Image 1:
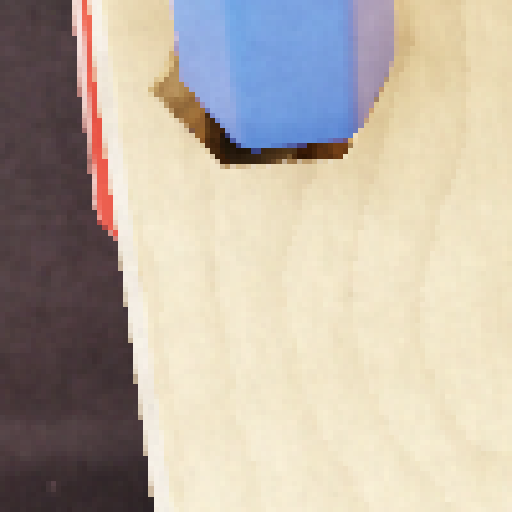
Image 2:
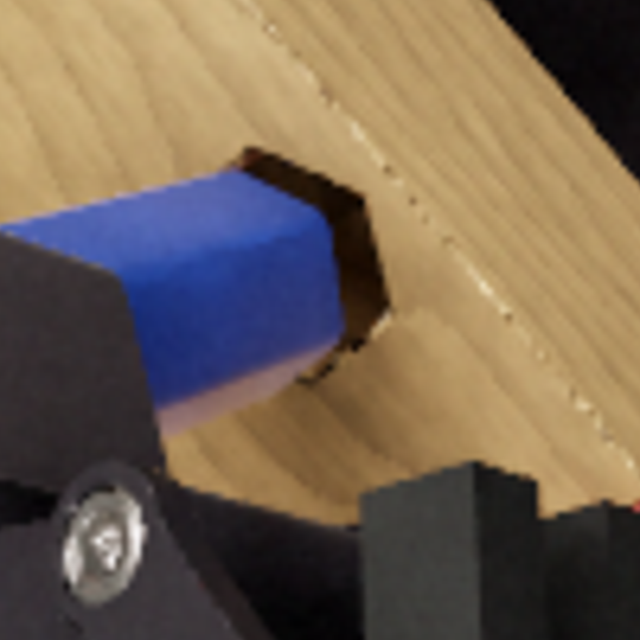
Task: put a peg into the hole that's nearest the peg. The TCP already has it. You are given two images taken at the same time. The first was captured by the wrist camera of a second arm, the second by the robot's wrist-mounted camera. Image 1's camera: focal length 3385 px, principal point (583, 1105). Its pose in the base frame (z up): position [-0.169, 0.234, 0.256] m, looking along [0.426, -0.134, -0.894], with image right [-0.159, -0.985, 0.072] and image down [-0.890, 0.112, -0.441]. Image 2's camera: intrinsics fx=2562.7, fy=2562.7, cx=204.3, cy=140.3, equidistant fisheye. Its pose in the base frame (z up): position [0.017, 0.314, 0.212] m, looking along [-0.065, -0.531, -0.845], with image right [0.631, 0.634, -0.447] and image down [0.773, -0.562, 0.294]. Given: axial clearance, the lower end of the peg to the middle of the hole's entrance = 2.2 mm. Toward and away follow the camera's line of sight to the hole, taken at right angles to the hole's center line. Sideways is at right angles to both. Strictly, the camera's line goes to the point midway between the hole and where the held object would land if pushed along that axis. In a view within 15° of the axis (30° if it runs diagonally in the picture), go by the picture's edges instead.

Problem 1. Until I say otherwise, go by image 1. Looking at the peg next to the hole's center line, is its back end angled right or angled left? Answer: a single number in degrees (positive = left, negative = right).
2
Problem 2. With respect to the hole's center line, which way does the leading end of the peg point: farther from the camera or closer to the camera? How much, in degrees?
11° farther
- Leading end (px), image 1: (288, 64)
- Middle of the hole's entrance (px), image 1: (268, 82)
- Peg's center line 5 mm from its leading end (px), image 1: (285, 27)
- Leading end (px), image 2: (251, 282)
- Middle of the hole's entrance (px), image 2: (281, 265)
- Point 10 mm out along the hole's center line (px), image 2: (220, 314)
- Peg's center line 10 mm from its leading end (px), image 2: (178, 305)
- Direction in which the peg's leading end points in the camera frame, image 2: [0.52, -0.11, 0.85]
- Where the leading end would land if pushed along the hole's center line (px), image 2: (265, 272)
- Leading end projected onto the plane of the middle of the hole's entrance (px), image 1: (288, 85)
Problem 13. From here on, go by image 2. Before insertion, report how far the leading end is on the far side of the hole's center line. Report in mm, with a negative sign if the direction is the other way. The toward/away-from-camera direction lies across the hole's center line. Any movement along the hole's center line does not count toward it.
1.5
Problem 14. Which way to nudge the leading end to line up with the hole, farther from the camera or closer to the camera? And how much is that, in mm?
1.5 mm closer
